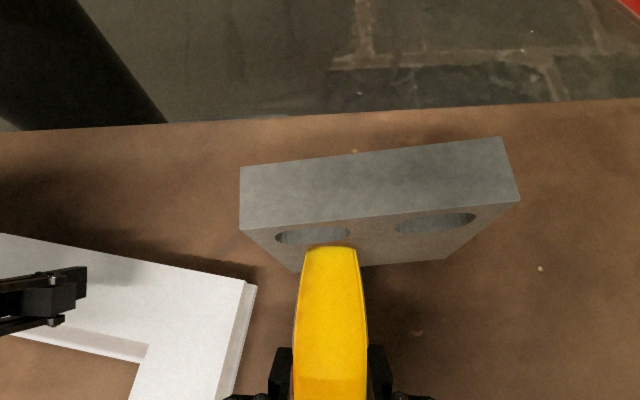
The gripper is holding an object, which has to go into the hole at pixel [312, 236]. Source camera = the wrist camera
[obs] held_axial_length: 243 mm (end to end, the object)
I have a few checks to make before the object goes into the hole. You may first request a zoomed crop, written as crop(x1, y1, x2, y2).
crop(180, 140, 440, 400)
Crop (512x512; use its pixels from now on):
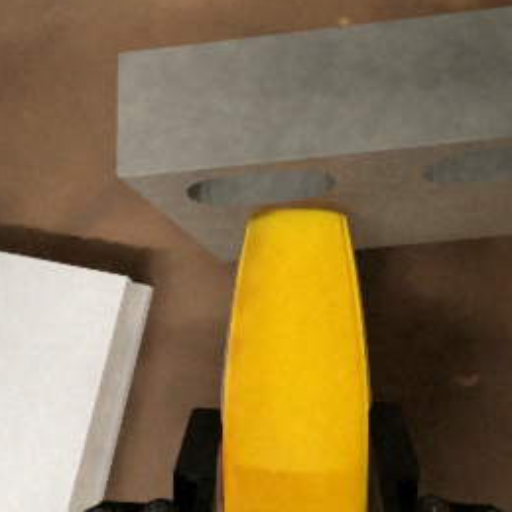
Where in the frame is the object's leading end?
[297, 211]
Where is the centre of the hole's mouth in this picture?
[261, 189]
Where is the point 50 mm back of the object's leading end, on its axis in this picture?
[296, 436]
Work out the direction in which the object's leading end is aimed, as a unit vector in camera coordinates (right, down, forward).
[0.02, -0.89, 0.46]
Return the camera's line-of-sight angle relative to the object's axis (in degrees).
71°
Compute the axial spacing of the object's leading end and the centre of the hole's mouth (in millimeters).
1 mm
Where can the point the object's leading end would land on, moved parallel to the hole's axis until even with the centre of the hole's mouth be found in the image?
[296, 207]
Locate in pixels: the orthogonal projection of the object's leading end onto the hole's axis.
[261, 193]
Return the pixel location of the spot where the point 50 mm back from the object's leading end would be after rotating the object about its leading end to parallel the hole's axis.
[317, 434]
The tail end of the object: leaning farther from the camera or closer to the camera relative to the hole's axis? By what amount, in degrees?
Closer, 6°
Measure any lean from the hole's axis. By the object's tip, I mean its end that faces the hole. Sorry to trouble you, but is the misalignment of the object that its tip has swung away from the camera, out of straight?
Yes
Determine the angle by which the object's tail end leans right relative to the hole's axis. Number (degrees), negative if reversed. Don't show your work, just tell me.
-5
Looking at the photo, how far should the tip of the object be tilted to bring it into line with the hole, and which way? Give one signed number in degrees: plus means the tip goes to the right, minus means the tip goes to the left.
-5°
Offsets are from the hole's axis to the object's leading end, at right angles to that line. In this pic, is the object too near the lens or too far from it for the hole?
Too far
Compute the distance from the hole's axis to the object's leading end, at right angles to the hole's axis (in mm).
21 mm
